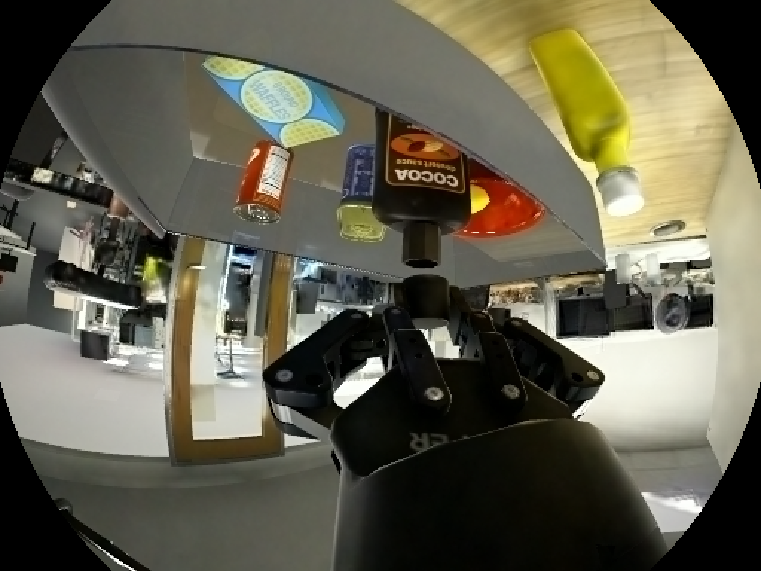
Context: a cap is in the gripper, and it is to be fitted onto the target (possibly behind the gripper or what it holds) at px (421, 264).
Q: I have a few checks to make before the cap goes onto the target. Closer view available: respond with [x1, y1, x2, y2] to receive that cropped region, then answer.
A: [350, 220, 500, 370]
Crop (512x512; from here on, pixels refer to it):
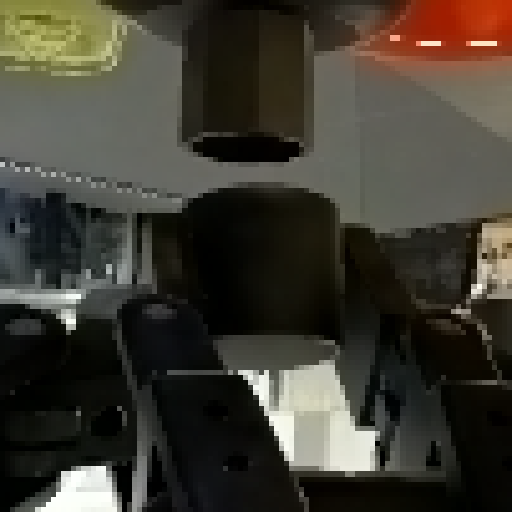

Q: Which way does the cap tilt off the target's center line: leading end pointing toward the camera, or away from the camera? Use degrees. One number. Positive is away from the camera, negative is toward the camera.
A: 11
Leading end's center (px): [259, 215]
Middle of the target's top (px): [247, 150]
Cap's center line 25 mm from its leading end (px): [258, 347]
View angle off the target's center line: 75°
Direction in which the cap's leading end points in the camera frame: [0.06, -0.93, 0.36]
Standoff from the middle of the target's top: 11.8 mm
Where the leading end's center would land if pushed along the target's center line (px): [260, 154]
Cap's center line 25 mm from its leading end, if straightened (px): [253, 351]
